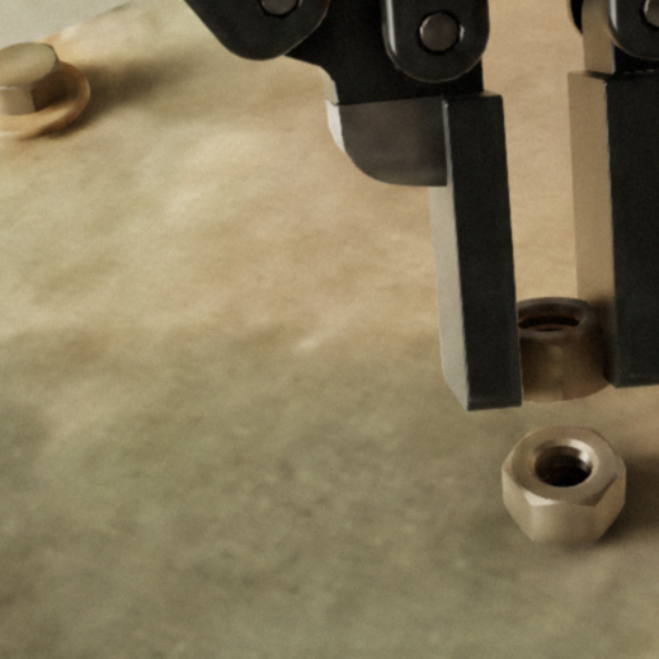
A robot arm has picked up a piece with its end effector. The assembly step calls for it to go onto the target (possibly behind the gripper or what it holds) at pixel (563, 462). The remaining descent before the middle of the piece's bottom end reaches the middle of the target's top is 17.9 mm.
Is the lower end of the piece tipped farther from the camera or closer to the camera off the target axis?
Closer
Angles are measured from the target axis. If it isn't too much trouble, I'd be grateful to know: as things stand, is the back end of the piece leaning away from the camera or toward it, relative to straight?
Away
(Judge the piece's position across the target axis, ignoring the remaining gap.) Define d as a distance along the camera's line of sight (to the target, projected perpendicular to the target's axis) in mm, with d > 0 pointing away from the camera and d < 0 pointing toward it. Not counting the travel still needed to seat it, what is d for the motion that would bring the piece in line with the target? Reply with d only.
2
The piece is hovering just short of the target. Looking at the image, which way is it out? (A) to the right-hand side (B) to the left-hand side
B
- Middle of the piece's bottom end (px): (550, 380)
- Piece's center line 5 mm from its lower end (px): (549, 344)
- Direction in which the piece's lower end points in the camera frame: [0.13, 0.90, 0.41]
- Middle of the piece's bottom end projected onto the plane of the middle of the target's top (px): (551, 473)
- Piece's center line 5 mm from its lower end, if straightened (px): (549, 352)
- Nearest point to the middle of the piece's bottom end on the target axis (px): (562, 368)
